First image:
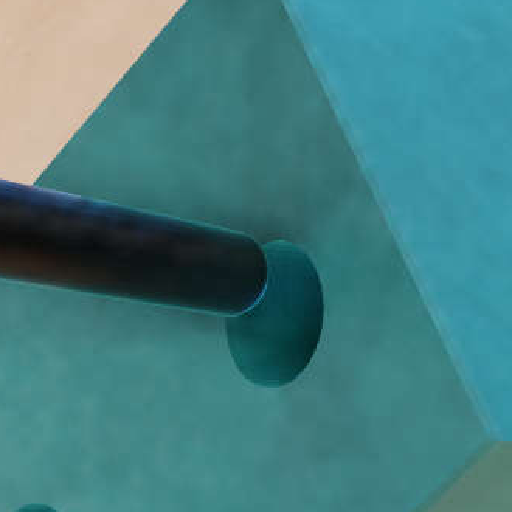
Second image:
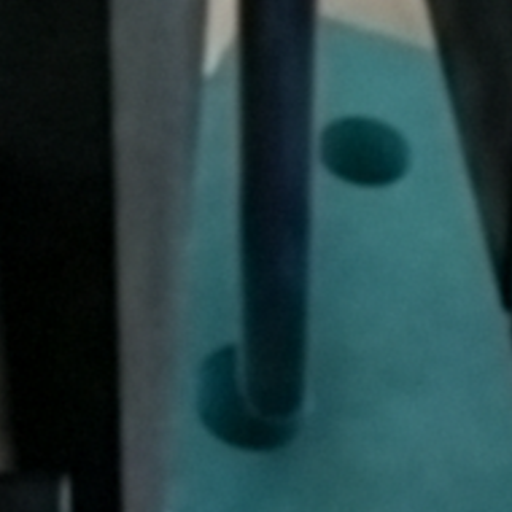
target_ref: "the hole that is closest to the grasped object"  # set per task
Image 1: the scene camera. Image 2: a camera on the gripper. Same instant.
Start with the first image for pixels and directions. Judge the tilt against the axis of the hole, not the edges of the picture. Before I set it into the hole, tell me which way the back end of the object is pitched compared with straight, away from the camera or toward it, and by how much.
Toward the camera by 1.9°

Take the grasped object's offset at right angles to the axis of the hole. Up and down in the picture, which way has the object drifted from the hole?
Up

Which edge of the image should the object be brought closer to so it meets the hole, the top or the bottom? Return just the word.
bottom

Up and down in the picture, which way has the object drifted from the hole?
Up

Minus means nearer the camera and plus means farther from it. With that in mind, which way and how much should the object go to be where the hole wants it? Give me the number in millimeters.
-1.0 mm

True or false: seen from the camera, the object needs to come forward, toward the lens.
True

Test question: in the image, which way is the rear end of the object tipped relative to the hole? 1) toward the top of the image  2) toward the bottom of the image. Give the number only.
1

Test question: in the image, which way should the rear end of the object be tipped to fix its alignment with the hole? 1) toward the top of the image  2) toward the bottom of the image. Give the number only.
2

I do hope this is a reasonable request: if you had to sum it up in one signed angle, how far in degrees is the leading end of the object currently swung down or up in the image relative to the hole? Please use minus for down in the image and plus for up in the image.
-3.1°
